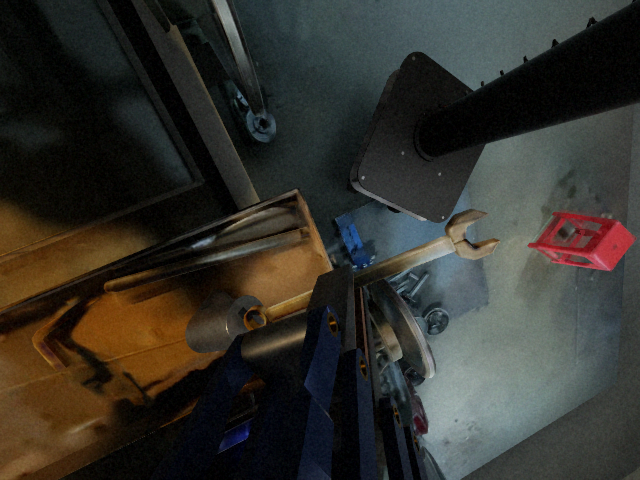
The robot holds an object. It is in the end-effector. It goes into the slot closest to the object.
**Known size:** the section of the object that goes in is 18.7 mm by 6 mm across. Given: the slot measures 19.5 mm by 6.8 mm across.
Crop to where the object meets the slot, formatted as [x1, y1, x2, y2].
[210, 260, 330, 380]
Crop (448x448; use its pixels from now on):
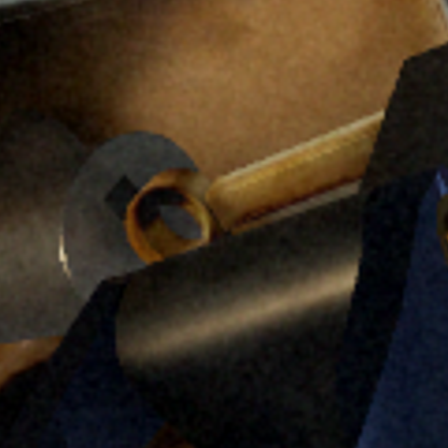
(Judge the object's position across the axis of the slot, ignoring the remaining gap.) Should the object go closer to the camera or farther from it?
Farther
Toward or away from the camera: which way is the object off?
Toward the camera
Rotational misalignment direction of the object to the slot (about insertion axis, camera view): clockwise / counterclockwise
clockwise
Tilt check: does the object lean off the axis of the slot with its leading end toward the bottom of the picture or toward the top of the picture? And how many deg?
down, 6 deg
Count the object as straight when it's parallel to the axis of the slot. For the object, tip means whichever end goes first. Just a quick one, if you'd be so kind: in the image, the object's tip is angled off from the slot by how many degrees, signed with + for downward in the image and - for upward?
+6°
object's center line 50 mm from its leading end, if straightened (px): [347, 189]
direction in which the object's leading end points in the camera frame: [-0.86, 0.43, 0.28]
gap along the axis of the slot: 6.5 mm
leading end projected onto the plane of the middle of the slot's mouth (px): [120, 243]
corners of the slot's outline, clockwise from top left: [124, 173], [181, 241], [163, 268], [103, 199]
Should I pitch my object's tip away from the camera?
Yes.
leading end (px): [142, 237]
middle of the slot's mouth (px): [143, 221]
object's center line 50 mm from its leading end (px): [364, 148]
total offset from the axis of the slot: 6.6 mm
